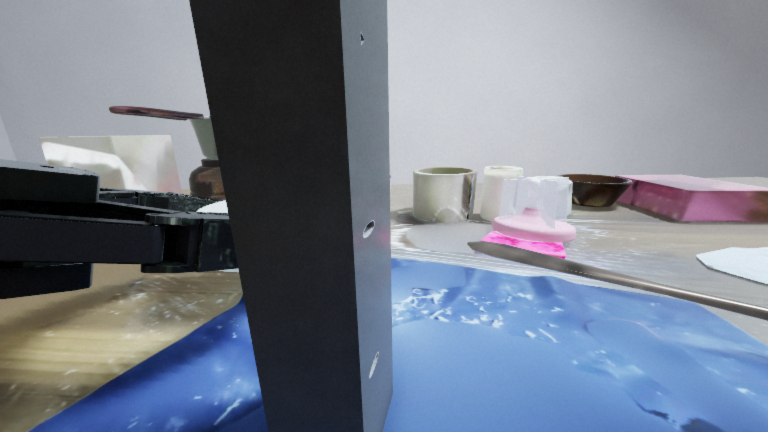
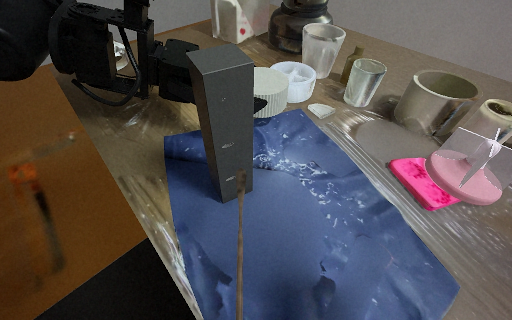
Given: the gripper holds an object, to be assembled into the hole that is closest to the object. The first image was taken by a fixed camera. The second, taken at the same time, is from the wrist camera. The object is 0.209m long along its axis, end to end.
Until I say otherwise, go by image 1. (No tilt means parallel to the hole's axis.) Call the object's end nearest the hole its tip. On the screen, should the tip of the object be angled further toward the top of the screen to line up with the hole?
No
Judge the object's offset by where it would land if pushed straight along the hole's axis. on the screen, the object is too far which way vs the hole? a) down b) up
a
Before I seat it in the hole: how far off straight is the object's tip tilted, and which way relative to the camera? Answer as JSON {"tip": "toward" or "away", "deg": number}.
{"tip": "away", "deg": 25.5}
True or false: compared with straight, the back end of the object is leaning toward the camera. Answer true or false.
true
